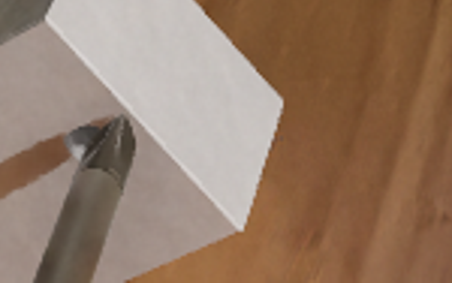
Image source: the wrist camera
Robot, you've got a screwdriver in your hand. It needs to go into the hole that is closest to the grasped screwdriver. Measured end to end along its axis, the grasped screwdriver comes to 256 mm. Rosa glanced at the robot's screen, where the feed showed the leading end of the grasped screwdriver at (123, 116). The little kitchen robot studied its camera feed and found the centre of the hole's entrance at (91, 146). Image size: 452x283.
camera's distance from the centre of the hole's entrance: 24.8 cm
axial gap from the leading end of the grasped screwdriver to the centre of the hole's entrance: 1.0 mm

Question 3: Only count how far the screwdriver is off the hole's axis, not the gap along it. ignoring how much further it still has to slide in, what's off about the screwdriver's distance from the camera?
it's too close
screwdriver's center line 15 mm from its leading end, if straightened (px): (86, 204)
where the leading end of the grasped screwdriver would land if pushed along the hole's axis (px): (125, 111)
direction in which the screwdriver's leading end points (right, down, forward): [0.19, -0.35, 0.92]

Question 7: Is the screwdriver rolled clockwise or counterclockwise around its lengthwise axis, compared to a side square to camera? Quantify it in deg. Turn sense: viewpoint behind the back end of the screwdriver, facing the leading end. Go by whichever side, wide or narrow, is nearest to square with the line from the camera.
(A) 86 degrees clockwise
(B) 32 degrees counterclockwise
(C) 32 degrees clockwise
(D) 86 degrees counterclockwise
C
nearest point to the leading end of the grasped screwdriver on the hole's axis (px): (88, 152)

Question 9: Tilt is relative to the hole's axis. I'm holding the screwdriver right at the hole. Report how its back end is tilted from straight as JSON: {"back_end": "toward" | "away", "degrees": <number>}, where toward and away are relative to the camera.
{"back_end": "toward", "degrees": 10}

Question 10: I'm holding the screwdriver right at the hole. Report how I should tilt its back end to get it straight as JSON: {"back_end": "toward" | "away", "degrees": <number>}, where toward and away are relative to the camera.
{"back_end": "away", "degrees": 10}
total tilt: 10 degrees
